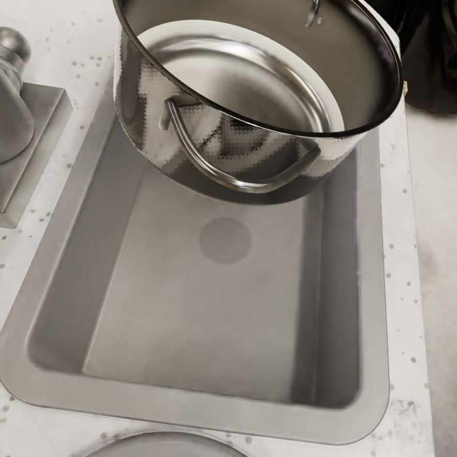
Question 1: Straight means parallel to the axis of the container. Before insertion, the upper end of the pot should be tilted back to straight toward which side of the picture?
Left
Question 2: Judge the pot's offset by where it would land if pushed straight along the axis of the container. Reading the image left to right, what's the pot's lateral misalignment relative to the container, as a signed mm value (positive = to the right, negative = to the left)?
-1.9 mm
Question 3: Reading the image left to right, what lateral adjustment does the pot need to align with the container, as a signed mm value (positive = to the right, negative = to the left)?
+1.9 mm
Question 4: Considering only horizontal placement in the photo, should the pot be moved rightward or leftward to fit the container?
It should be moved rightward.
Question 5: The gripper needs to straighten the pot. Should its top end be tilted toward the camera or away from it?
toward
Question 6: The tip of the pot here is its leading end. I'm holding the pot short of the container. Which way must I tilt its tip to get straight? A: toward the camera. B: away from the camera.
B
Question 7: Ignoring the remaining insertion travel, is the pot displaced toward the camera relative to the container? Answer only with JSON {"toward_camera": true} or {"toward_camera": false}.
{"toward_camera": false}
